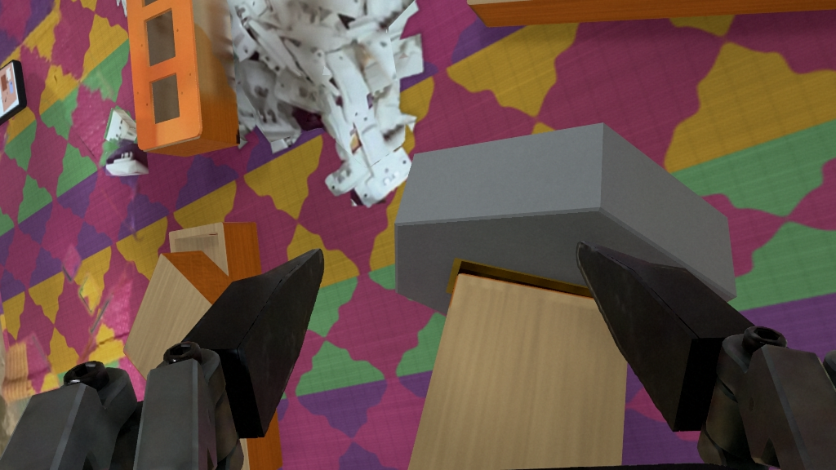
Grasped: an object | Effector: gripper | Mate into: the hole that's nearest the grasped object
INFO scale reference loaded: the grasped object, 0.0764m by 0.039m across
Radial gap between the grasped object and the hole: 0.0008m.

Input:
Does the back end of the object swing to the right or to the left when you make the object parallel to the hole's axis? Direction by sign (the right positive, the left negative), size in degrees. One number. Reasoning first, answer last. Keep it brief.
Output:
Leading end at [536, 303]
50 mm back along its center line: [519, 408]
If it were straight, that would be at [525, 409]
The difference has a component of 5.8 px to the left
At about 2.38 px/mm, that's 5.8 / 2.38 = 2.4 mm
Its back end leans asin(2.4 / 50) = 3° that way, so its leading end points to the right
Answer: 3

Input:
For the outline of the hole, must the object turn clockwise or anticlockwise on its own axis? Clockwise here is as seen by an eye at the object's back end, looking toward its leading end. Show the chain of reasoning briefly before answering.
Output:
Across its leading end, its midline runs from [460, 288] to [618, 319]
Matched to the hole, that would run from [461, 283] to [614, 324]
So it's rolled about 10° anticlockwise
Answer: Clockwise

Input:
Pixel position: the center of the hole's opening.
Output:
[534, 295]

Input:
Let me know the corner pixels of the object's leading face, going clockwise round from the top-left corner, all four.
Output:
[458, 272], [629, 304], [609, 332], [462, 302]

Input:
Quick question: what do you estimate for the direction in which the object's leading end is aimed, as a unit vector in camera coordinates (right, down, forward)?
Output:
[0.26, -0.85, 0.45]

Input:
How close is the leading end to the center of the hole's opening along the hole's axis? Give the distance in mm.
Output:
3.6 mm

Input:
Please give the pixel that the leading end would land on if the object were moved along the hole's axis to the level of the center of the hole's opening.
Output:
[537, 296]

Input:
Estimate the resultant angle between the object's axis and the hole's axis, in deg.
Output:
3°
